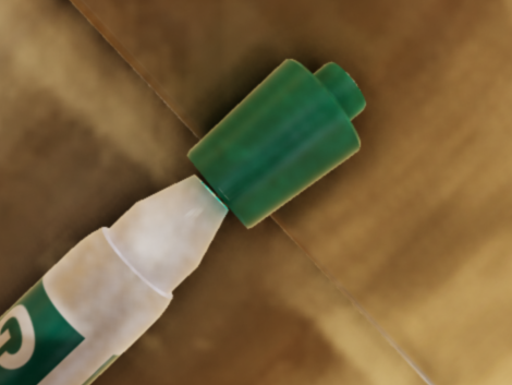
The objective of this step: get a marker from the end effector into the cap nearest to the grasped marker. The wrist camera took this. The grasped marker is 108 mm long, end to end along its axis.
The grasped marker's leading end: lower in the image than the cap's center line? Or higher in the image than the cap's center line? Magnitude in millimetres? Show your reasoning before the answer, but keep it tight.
Leading end at (211, 192), cap at (217, 192)
Gap along the axis ≈ 0.7 mm
Pushed straight in, it lands at (215, 189)
Its miss has a component of 3.6 px up in the image
Scale that way ≈ 6.1 px/mm
Offset = 3.6 / 6.1 = 0.6 mm
Answer: Higher, 0.6 mm

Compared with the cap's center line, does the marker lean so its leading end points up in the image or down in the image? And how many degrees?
Up, 4°

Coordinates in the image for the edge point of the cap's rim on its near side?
(216, 192)

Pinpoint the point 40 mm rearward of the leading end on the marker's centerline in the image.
(34, 361)

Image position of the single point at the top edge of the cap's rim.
(188, 157)

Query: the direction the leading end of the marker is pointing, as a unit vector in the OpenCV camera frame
[0.72, -0.69, 0.00]

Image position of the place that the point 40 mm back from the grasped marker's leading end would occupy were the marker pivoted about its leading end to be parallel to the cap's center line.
(21, 349)
